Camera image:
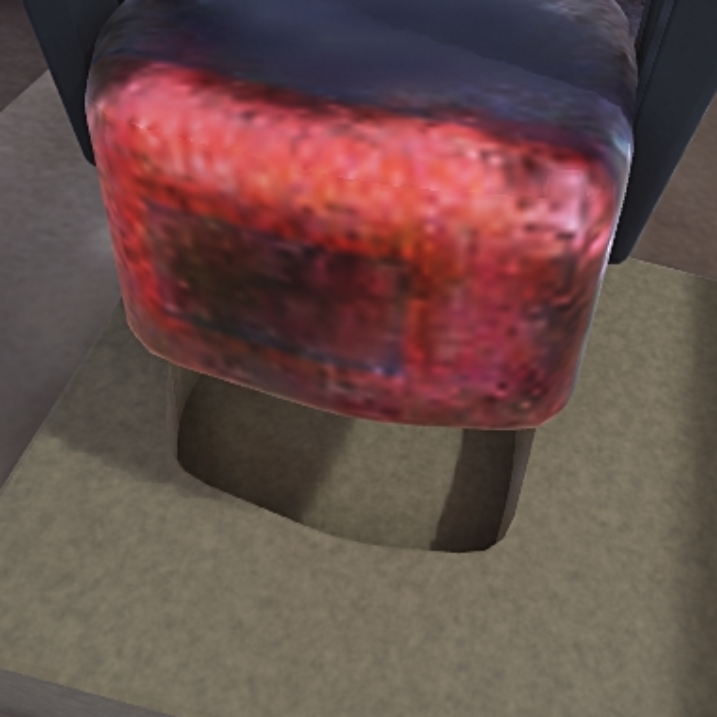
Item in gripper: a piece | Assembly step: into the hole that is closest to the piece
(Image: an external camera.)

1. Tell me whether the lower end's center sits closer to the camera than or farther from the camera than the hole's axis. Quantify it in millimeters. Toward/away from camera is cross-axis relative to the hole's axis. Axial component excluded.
Closer, 5.5 mm
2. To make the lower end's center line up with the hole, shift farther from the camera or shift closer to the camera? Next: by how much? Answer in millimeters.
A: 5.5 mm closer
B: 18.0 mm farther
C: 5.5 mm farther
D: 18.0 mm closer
C
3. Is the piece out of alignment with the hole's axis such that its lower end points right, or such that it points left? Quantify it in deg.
Right, 5 deg
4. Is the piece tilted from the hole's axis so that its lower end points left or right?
Right
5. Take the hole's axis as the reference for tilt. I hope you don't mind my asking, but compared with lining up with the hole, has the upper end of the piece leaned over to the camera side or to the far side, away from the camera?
Far side
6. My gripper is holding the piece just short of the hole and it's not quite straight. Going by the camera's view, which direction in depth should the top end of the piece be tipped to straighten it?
Toward the camera
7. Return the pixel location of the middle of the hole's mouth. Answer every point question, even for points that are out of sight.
[367, 371]
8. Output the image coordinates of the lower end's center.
[377, 268]
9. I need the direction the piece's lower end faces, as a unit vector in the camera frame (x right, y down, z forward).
[-0.08, 0.77, 0.63]
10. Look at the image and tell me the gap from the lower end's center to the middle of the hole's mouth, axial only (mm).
32.4 mm
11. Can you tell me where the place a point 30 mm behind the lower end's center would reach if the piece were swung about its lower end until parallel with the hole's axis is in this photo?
[402, 94]
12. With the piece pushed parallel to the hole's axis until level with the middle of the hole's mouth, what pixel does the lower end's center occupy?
[359, 396]
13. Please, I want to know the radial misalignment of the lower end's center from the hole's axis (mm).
5.5 mm
